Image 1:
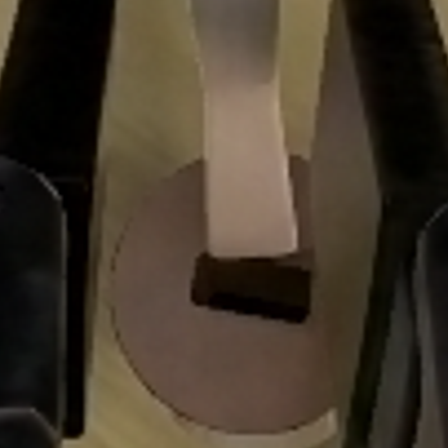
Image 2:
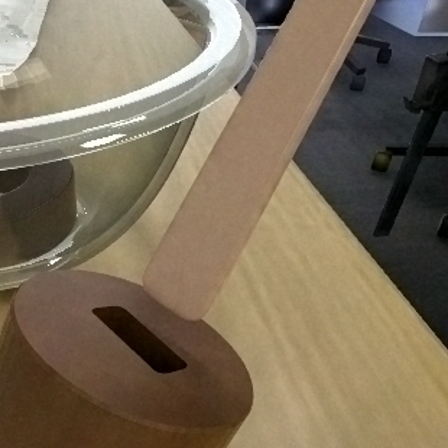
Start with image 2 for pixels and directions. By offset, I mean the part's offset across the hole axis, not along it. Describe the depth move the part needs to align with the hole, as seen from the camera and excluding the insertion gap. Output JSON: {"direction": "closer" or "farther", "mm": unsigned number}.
{"direction": "closer", "mm": 4.1}

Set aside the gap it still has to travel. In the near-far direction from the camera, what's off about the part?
It's too far from the camera.

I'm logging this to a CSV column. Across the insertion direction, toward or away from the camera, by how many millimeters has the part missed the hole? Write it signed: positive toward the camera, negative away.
-4.1

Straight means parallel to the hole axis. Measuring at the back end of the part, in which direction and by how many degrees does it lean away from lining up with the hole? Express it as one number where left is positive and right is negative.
-2°

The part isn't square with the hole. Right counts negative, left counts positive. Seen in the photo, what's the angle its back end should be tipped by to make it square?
2°

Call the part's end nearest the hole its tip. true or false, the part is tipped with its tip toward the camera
true

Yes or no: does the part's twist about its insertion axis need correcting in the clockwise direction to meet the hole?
Yes

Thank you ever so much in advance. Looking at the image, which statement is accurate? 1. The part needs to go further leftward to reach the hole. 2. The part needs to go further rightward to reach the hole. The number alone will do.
1

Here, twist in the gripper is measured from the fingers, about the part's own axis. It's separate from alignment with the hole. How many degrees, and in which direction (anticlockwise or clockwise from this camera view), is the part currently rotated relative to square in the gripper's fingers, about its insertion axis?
6°, anticlockwise
